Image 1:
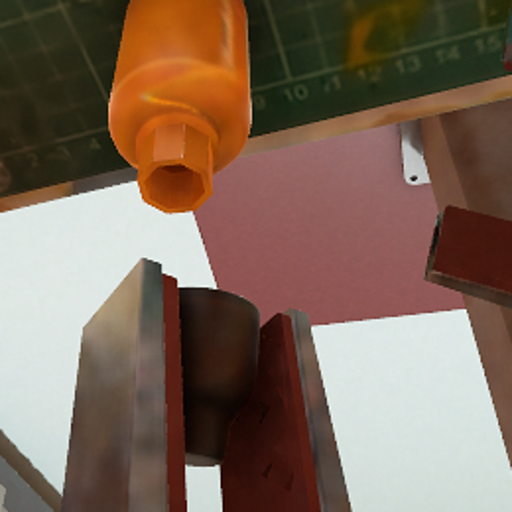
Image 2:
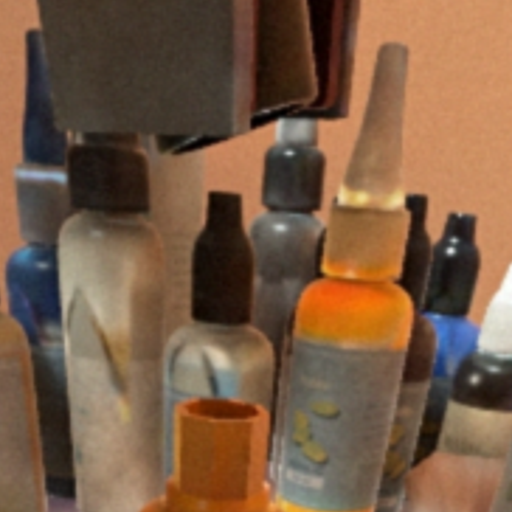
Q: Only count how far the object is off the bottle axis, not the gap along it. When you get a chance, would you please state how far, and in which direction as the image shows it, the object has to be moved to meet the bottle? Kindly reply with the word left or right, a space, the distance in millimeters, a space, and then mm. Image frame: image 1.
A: left 6 mm
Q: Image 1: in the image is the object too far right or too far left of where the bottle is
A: too far right
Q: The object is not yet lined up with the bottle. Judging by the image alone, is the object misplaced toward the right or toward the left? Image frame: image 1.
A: Toward the right
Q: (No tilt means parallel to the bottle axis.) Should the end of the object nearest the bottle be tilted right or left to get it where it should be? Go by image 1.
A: left
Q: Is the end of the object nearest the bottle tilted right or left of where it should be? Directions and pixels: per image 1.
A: right
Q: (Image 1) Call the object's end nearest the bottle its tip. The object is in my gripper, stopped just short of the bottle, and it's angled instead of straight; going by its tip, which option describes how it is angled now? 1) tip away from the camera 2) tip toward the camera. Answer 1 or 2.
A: 2
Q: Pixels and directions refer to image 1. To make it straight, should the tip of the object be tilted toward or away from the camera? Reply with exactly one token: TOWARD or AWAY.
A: AWAY
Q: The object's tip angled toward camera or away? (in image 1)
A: toward
